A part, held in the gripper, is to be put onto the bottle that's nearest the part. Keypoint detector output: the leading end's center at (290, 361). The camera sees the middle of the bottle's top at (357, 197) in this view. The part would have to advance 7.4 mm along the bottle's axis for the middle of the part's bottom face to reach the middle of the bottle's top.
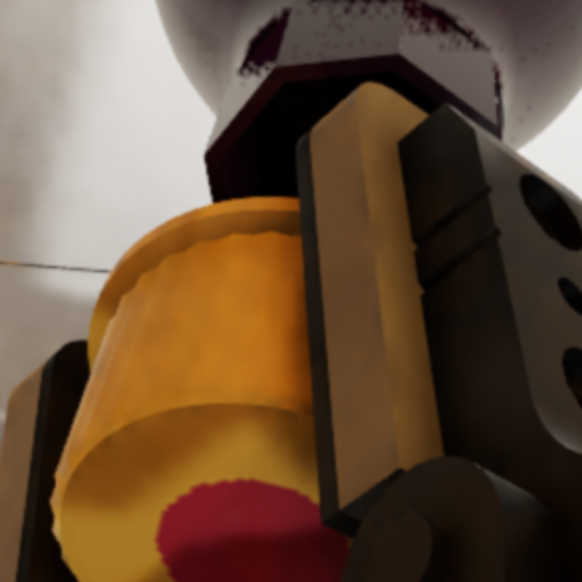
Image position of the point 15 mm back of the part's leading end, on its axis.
(263, 497)

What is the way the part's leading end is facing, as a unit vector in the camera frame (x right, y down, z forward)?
[0.11, -0.53, 0.84]

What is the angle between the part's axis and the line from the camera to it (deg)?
42 degrees

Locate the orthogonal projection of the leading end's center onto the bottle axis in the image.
(352, 238)

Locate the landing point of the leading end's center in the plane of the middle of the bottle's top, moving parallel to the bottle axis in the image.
(298, 314)

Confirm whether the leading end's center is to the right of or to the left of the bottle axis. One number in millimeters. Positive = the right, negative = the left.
-3

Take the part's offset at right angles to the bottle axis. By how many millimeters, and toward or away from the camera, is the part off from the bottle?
12 mm away from the camera.

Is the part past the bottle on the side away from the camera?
Yes

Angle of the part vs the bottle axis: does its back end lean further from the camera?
Yes

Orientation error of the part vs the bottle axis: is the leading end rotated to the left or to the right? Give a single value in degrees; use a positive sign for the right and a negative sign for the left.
1
